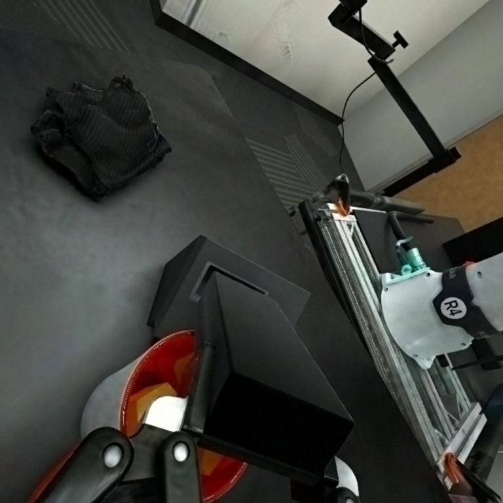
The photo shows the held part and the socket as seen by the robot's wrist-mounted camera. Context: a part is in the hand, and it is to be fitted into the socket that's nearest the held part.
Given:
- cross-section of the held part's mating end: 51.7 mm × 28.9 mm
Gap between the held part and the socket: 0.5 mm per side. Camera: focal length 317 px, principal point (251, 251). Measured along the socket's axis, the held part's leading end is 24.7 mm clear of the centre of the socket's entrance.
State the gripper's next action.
Tilt the part's tail end 7° to the right and 6° toward the top of the picture, pivoting on its leading end. Shift the part 0.6 mm to the right and 0.8 mm toward the bottom of the picture. Then guide it straight in.
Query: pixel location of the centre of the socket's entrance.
(230, 295)
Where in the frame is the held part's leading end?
(236, 302)
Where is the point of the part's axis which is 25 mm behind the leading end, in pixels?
(240, 315)
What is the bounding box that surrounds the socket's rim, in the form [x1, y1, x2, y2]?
[192, 264, 265, 324]
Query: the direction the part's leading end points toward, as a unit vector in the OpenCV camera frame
[-0.15, -0.20, 0.97]
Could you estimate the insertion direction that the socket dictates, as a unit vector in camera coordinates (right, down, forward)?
[-0.27, -0.10, 0.96]
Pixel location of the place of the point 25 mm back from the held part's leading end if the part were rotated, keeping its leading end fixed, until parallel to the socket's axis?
(244, 311)
